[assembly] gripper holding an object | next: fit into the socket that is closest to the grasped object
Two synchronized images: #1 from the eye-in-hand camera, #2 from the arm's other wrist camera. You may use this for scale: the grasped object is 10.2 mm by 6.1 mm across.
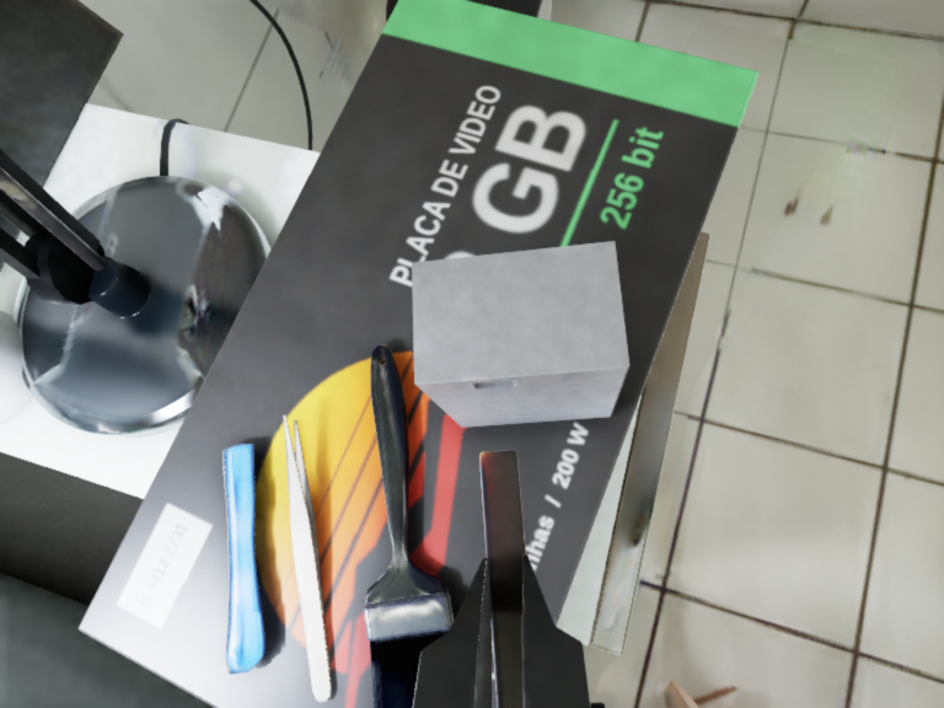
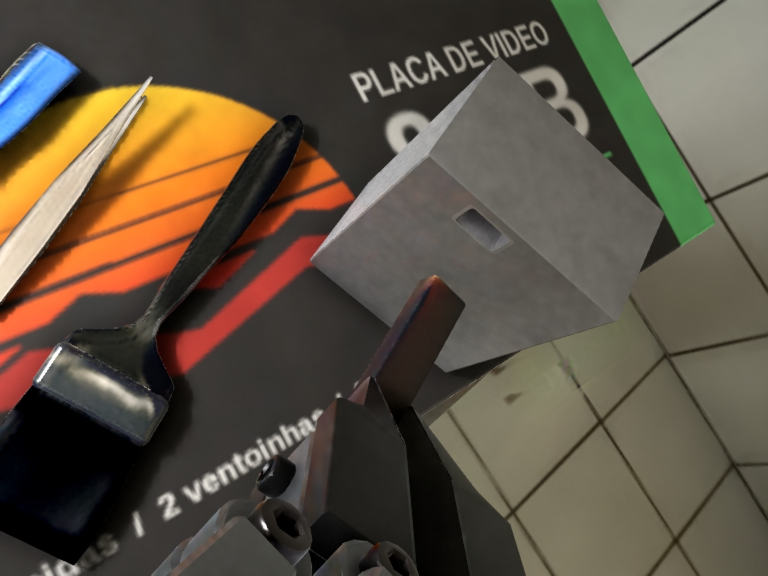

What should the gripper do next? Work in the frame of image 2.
Twist the object 9° anticlockwise, as seen from its rear end. Then slide it straight in.
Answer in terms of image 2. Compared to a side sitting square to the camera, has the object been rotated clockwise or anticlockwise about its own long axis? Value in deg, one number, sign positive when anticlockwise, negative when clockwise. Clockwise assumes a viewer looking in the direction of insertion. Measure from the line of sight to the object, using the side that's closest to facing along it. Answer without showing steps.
-27
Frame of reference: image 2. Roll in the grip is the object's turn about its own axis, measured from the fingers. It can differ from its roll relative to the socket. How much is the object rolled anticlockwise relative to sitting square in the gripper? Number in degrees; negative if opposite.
-8
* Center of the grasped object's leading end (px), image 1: (497, 451)
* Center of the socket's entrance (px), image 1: (494, 384)
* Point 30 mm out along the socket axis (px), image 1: (500, 493)
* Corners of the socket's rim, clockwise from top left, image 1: (471, 383), (514, 380), (516, 386), (475, 389)
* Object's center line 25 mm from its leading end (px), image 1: (505, 546)
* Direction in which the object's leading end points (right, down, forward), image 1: [-0.07, -0.96, 0.28]
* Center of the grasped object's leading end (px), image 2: (443, 290)
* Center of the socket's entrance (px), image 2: (482, 230)
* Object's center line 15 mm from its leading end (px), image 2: (412, 345)
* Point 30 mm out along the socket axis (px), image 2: (421, 330)
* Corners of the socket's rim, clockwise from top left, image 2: (454, 219), (472, 207), (511, 241), (491, 252)
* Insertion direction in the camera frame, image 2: [0.49, -0.73, 0.47]
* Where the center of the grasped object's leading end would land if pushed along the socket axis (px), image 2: (480, 230)
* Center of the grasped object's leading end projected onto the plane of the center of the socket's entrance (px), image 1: (493, 385)
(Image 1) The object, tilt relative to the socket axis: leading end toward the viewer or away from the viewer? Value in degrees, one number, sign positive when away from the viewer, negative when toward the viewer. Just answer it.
0
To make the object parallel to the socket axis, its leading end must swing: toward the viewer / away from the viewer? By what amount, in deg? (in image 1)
0°
